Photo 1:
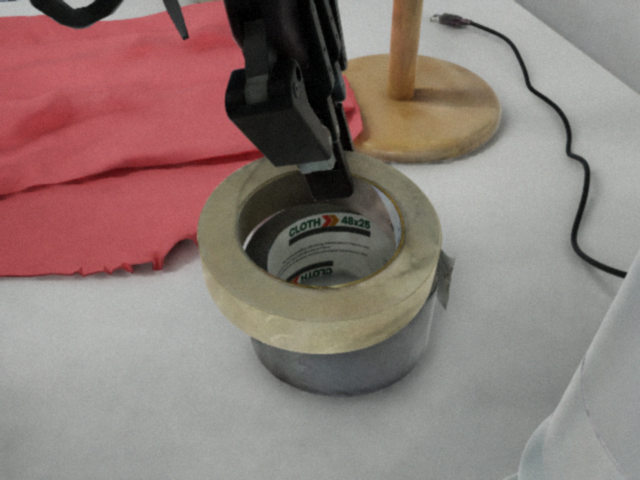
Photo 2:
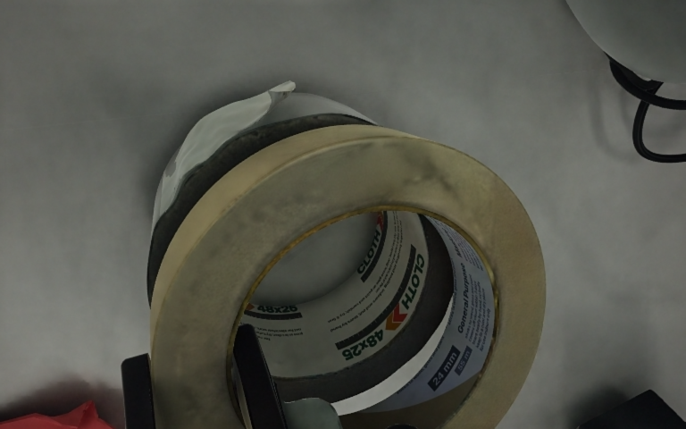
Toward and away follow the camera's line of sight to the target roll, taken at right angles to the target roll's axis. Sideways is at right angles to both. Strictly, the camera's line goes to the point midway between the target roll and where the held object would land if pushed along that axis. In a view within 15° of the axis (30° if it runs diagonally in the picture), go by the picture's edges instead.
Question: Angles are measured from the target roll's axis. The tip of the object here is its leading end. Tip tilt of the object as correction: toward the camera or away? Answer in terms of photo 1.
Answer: As correction, the tip should be tilted 5° toward the camera.
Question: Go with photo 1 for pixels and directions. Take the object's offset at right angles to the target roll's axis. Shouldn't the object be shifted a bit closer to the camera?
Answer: No
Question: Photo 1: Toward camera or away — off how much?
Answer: 4.9 mm toward the camera.
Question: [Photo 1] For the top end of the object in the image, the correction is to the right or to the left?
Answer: left
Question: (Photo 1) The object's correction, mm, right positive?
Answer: 11.0 mm
